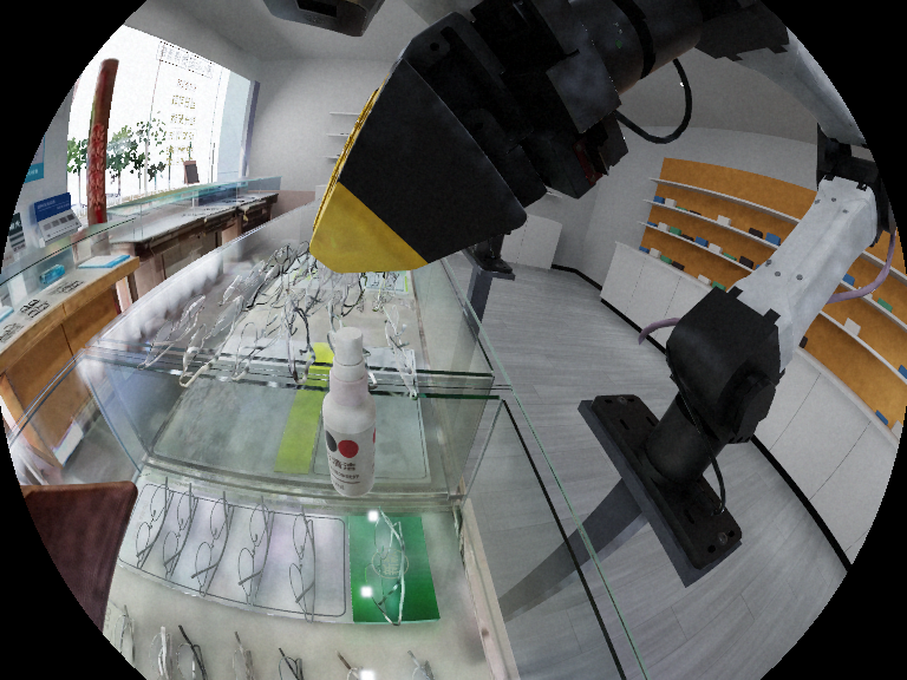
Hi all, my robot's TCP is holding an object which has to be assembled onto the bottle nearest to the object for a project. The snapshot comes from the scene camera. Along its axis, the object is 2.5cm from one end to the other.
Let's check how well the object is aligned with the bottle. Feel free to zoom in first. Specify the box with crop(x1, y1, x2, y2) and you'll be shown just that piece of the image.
crop(290, 260, 410, 380)
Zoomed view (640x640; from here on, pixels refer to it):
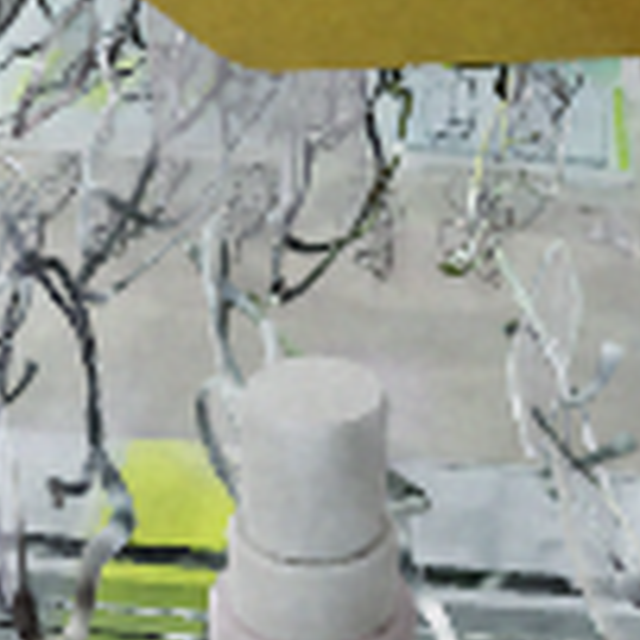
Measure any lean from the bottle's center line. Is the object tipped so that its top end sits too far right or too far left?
left
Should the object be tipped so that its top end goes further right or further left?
right
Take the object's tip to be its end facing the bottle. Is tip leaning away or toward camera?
away
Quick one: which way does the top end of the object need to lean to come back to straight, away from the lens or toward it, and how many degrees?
Away from the lens, 6.9°
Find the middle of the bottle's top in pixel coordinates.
(314, 389)
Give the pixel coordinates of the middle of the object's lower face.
(263, 185)
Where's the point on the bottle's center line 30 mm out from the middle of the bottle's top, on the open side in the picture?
(331, 44)
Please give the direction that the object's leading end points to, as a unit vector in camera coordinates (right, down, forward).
[-0.13, 0.79, 0.60]
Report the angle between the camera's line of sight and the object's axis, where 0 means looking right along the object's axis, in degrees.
60.6
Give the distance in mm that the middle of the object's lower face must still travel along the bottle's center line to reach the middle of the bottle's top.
18 mm
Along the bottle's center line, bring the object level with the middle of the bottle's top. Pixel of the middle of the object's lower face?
(258, 387)
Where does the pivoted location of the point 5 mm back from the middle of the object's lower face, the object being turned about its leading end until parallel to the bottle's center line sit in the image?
(265, 125)
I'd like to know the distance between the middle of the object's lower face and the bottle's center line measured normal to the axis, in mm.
5
